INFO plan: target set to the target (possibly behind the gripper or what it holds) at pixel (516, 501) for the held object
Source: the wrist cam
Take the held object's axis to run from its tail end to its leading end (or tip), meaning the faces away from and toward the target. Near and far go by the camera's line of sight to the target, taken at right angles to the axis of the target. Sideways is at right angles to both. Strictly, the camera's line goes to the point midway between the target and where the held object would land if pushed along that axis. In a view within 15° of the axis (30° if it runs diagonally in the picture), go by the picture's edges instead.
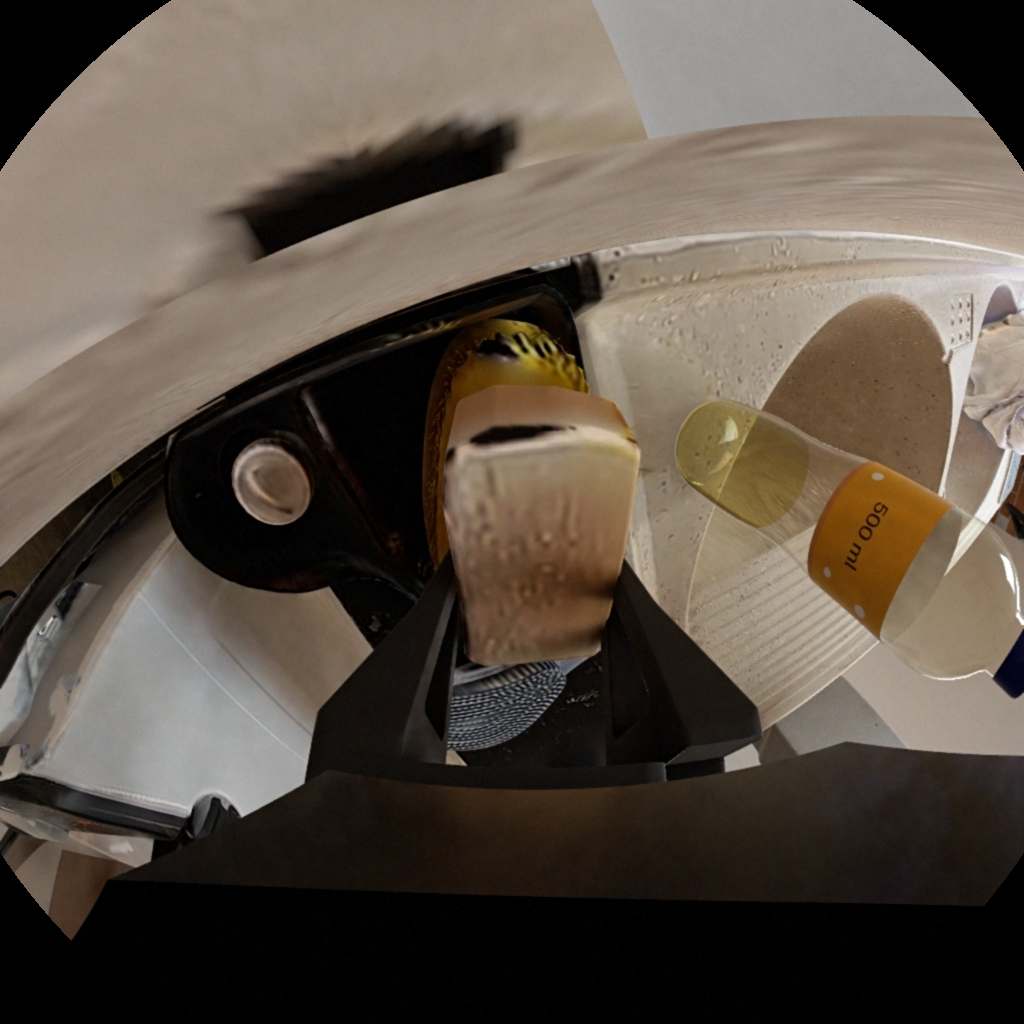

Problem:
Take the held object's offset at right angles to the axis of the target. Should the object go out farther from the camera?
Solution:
Yes

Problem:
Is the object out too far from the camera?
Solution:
No

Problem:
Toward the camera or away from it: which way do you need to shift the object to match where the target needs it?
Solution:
Away

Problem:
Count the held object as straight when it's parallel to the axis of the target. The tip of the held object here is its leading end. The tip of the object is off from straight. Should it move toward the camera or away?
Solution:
away

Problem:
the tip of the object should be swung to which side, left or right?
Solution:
left
